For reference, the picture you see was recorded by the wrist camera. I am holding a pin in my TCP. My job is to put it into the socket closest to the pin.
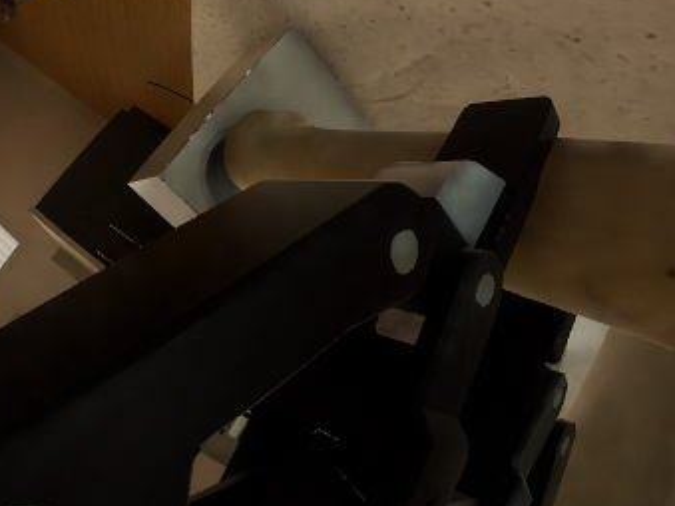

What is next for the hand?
Swing the pin's rear end 11.2° up in the image and 9.8° away from the camera, pivoting on its leading end. Move the pin 9.2 mm down in the image and 7.7 mm toward the camera. Then push it straight in.
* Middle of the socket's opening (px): (245, 175)
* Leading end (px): (261, 151)
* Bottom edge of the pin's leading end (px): (266, 192)
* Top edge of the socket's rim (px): (236, 132)
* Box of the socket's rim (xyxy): [205, 131, 281, 220]
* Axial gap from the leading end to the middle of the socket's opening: 5.8 mm
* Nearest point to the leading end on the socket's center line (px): (251, 174)
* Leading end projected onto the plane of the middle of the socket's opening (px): (255, 153)
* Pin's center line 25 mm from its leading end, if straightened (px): (294, 144)
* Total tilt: 14.8°
